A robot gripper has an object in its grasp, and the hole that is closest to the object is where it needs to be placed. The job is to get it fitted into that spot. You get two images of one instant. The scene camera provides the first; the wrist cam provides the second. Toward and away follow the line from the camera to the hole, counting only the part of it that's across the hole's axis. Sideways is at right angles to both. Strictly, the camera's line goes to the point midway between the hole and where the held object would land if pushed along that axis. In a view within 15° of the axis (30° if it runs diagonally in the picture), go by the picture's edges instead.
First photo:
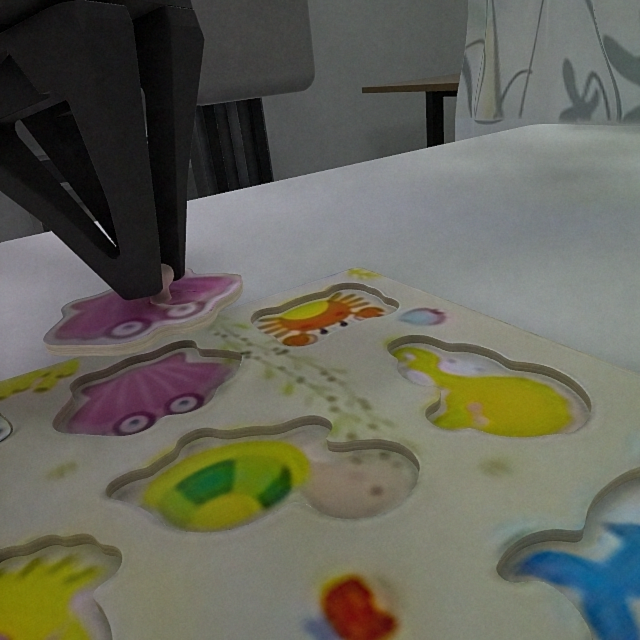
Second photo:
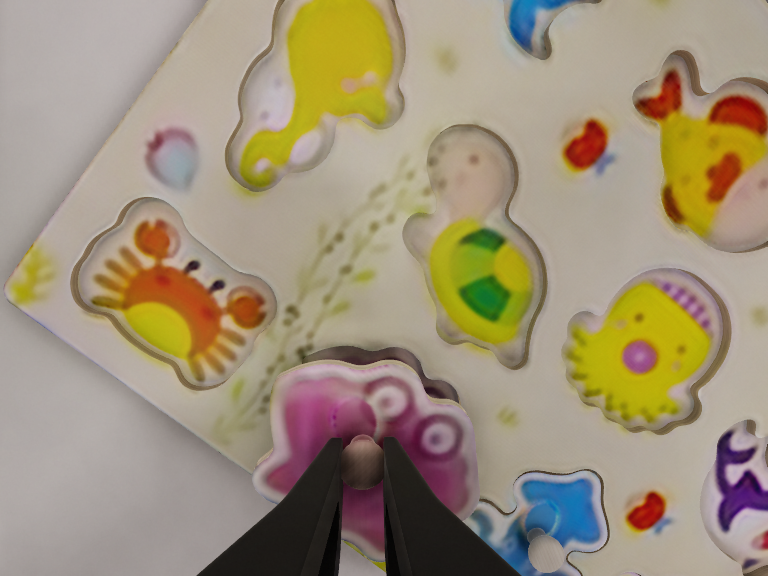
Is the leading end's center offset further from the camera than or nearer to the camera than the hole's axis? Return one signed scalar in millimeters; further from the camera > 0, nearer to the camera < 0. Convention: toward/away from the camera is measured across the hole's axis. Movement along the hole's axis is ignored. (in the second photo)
-5
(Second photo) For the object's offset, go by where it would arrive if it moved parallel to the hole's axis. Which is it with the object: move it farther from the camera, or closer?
Move it farther from the camera, 5 mm.
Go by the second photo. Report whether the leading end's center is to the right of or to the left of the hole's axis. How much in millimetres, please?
3 mm left
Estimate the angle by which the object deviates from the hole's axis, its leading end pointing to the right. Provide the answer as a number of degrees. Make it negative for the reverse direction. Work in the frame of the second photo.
-0.2
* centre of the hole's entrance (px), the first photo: (152, 384)
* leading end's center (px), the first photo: (150, 312)
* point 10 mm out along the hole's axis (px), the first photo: (145, 360)
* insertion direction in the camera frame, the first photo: [0.11, 0.90, 0.43]
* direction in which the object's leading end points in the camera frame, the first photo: [0.12, 0.89, 0.43]
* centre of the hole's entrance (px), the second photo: (378, 422)
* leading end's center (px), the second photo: (370, 451)
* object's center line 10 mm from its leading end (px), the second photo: (371, 472)
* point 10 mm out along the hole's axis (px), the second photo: (379, 437)
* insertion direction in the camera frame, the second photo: [-0.05, -0.16, 0.99]
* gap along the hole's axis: 27 mm
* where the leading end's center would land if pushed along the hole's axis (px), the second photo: (368, 408)
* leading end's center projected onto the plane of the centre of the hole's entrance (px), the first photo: (170, 380)
